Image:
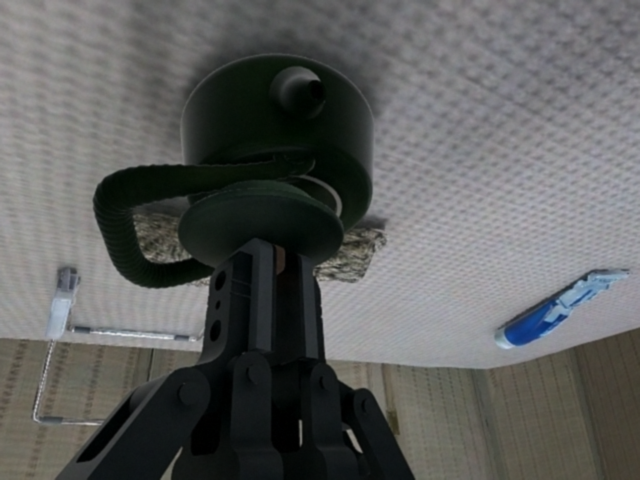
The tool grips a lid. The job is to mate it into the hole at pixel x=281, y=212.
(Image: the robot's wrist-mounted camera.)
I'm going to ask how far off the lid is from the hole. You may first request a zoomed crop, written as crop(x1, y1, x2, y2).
crop(70, 0, 420, 350)
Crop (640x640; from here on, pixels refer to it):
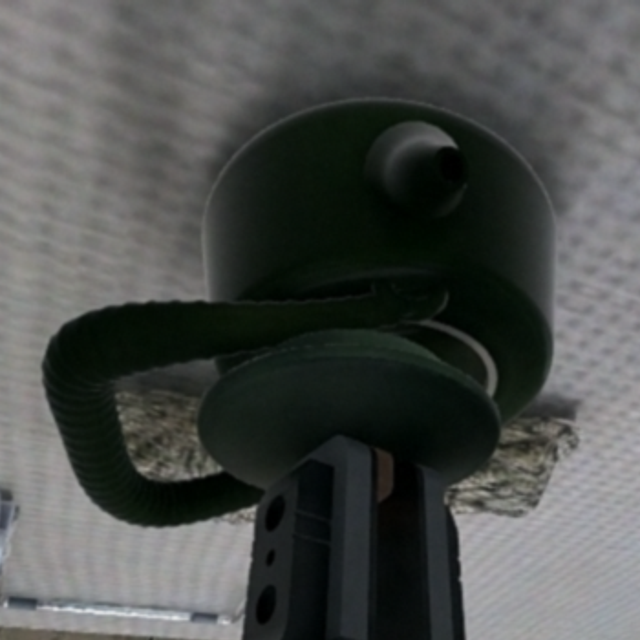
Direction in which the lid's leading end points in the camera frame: [-0.05, -0.87, 0.48]

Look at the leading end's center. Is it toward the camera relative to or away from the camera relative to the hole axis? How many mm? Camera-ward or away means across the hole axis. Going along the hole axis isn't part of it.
Toward, 25.2 mm

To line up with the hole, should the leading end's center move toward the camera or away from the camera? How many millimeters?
Away, 25.2 mm
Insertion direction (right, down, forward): [-0.07, -0.86, 0.50]
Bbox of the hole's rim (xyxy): [283, 322, 488, 439]
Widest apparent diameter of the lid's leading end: 200 px
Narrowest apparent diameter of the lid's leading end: 108 px
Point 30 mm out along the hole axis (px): (390, 492)
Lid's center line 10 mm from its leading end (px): (353, 429)
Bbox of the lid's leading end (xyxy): [252, 328, 452, 437]
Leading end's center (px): (354, 389)
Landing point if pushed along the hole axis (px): (354, 324)
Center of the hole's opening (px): (387, 387)
